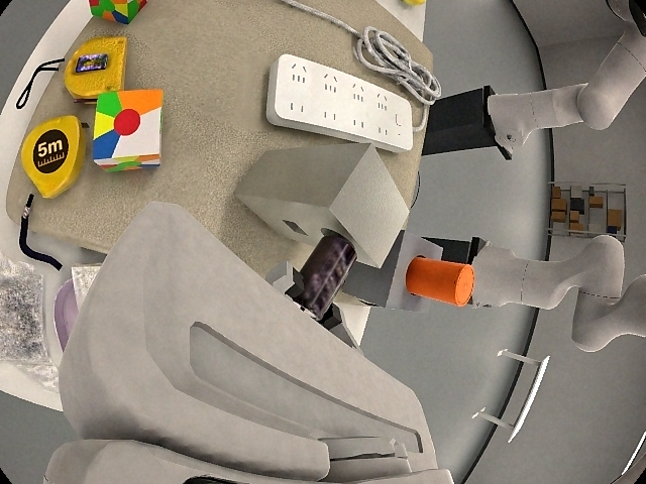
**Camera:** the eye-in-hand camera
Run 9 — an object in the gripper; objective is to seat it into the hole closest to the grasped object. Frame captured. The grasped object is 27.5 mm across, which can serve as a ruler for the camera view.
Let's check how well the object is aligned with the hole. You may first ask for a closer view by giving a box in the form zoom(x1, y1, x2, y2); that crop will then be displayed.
zoom(260, 210, 390, 340)
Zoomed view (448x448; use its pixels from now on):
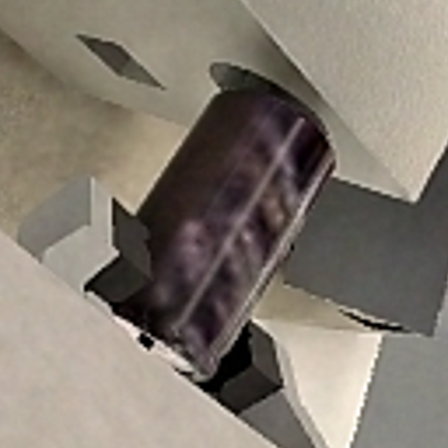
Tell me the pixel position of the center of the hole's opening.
(267,102)
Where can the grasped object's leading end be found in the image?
(275,129)
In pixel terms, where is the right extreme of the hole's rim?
(326,137)
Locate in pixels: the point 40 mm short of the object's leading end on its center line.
(169,299)
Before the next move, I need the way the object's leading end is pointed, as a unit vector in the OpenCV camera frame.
[0.50, -0.76, 0.42]
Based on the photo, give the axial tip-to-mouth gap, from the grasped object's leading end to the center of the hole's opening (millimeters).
7.6 mm
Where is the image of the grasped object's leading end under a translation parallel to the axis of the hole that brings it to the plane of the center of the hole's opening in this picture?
(295,97)
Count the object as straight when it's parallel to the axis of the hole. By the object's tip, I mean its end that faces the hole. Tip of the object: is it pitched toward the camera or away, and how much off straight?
Away, 11°
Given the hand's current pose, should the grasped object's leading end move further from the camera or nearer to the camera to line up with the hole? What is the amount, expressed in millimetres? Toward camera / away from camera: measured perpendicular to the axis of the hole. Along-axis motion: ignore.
Hard to tell from this view: somewhere between 4.0 mm further and 16.0 mm further. I'd look again from closer, or from another side.
